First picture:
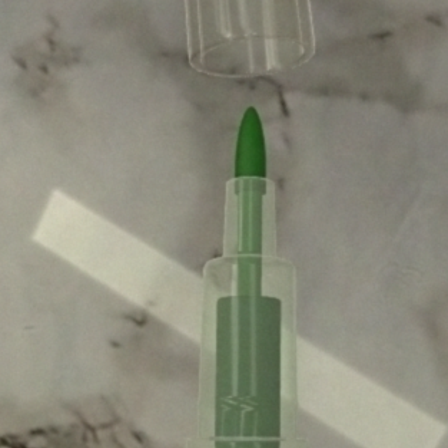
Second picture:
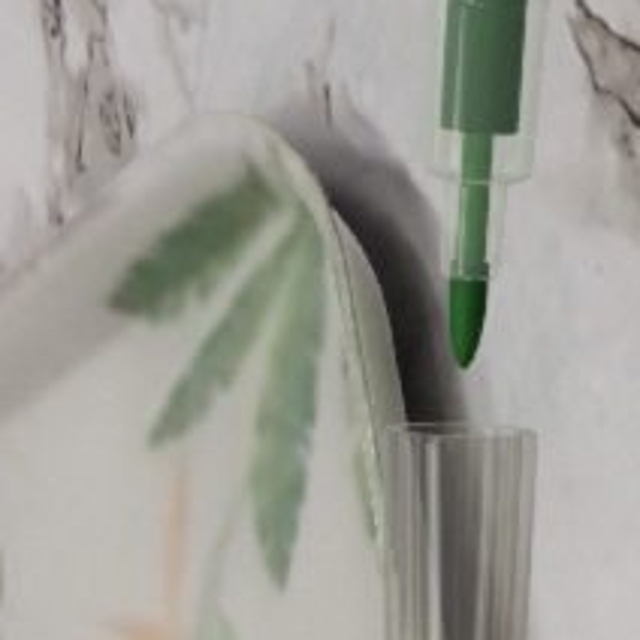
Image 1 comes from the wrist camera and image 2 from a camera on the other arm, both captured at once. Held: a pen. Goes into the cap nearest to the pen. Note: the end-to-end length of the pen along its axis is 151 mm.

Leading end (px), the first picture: (251, 106)
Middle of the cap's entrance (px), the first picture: (252, 57)
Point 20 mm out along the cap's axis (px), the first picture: (276, 296)
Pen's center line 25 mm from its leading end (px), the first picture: (247, 413)
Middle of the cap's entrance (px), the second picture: (460, 430)
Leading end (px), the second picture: (463, 369)
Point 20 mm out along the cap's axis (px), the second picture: (468, 132)
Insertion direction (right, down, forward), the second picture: [-0.04, 0.99, 0.14]
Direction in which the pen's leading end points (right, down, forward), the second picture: [-0.09, 0.97, 0.23]
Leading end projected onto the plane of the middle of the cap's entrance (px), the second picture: (461, 431)
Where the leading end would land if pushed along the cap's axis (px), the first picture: (246, 57)
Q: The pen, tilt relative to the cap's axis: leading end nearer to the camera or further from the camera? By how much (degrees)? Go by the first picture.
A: Nearer, 1°
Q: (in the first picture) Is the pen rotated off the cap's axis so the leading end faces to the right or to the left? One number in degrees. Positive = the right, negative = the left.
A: 6
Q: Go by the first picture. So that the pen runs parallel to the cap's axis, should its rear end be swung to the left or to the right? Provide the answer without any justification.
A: Right
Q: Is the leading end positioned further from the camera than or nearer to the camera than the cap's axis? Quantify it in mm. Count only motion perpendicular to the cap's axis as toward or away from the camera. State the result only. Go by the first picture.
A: Nearer, 0.1 mm
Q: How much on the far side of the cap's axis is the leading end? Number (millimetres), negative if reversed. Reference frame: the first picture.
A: -0.1
